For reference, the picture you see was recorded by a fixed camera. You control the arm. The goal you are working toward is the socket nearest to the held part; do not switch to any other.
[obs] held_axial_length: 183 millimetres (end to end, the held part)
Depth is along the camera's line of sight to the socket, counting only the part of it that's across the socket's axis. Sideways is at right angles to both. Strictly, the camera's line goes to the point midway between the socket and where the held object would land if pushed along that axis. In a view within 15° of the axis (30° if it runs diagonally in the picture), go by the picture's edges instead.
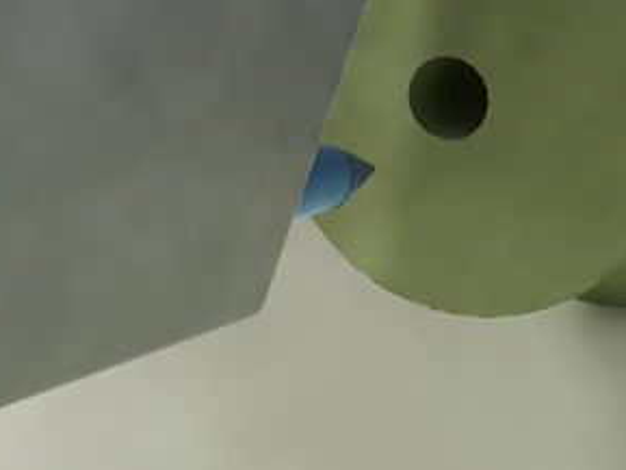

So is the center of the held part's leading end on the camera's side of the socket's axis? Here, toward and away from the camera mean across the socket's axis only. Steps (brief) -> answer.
Leading end at (373, 168), socket at (447, 97)
Gap along the axis ≈ 6.8 mm
Pushed straight in, it lands at (402, 157)
Its miss has a component of 60.8 px away from the camera
Scale that way ≈ 8.38 px/mm
Offset = 60.8 / 8.38 = 7.3 mm
Final answer: No
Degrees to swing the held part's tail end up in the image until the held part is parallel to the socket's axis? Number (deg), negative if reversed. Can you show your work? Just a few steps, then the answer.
Leading end at (373, 168)
10 mm back along its center line: (321, 177)
If it were straight, that would be at (321, 188)
The difference has a component of 10.5 px up in the image
At about 11.28 px/mm, that's 10.5 / 11.28 = 0.9 mm
Its tail end leans asin(0.9 / 10) = 5° that way, so its leading end points down in the image
Final answer: -5
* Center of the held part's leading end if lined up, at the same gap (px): (420, 104)
